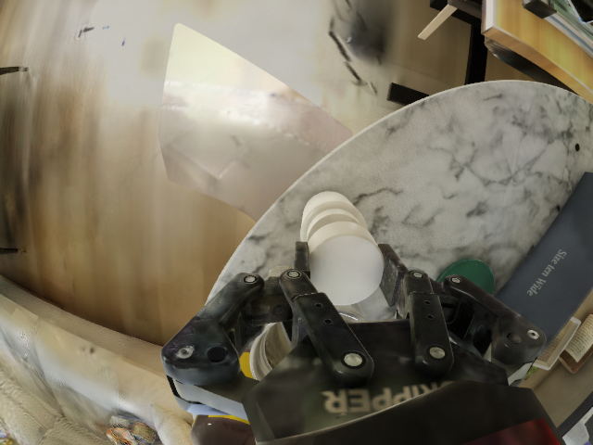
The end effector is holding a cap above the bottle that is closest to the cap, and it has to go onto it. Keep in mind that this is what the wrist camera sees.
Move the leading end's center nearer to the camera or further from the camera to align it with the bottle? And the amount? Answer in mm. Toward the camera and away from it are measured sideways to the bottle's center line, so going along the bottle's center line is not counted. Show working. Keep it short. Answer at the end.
Leading end at (341, 256), bottle at (337, 244)
Gap along the axis ≈ 18.8 mm
Pushed straight on, it lands at (338, 247)
Its miss has a component of 3.7 px further from the camera
Scale that way ≈ 1.43 px/mm
Offset = 3.7 / 1.43 = 2.6 mm
Answer: nearer, 2.6 mm
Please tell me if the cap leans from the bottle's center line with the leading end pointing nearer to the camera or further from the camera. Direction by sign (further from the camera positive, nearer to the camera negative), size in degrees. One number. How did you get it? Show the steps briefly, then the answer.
Leading end at (341, 256)
10 mm back along its center line: (343, 264)
If it were straight, that would be at (342, 262)
The difference has a component of 2.5 px further from the camera
At about 1.62 px/mm, that's 2.5 / 1.62 = 1.5 mm
Its tail end leans asin(1.5 / 10) = 9° that way, so its leading end points nearer to the camera
Answer: -9
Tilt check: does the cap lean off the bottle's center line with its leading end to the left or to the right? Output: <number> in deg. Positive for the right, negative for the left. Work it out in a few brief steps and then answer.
Leading end at (341, 256)
10 mm back along its center line: (343, 264)
If it were straight, that would be at (342, 262)
The difference has a component of 0.2 px to the right
At about 1.74 px/mm, that's 0.2 / 1.74 = 0.1 mm
Its tail end leans asin(0.1 / 10) = 1° that way, so its leading end points to the left
Answer: -1
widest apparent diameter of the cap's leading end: 74 px
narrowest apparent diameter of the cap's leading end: 66 px
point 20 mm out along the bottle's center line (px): (340, 253)
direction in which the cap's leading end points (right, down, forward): [-0.01, -0.35, 0.94]
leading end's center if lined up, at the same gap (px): (340, 253)
